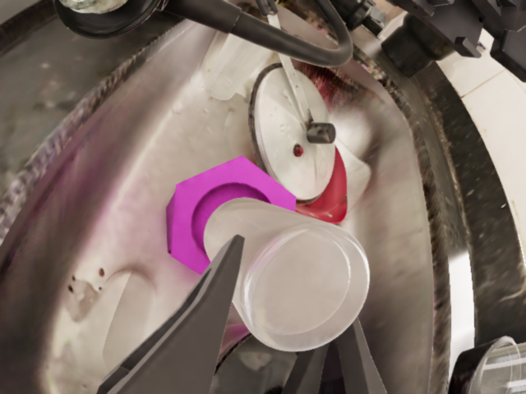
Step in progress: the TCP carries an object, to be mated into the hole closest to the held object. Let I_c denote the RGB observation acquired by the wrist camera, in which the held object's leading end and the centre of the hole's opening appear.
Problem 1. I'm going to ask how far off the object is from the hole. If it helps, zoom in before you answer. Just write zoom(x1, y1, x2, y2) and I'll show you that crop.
zoom(130, 120, 340, 330)
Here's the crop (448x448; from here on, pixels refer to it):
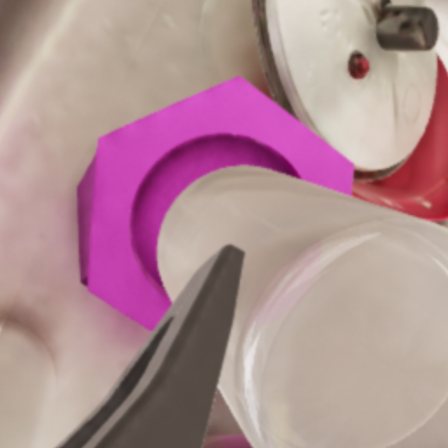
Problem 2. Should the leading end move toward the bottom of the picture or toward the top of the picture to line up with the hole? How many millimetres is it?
Up, 8.8 mm
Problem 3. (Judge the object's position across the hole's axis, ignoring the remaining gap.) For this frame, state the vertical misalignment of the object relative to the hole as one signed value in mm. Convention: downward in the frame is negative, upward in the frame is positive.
-8.8 mm
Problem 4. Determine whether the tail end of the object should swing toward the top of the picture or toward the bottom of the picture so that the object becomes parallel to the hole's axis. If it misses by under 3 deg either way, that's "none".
none
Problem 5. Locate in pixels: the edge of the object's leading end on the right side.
(325, 247)
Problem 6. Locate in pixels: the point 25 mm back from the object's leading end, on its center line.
(258, 267)
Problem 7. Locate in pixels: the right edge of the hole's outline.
(313, 223)
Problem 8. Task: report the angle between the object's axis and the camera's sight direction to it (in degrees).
16 deg
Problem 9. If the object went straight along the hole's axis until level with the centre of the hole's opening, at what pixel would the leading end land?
(242, 250)
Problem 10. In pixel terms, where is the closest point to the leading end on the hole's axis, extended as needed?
(224, 228)
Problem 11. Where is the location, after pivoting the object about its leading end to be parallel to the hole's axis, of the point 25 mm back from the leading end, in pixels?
(257, 268)
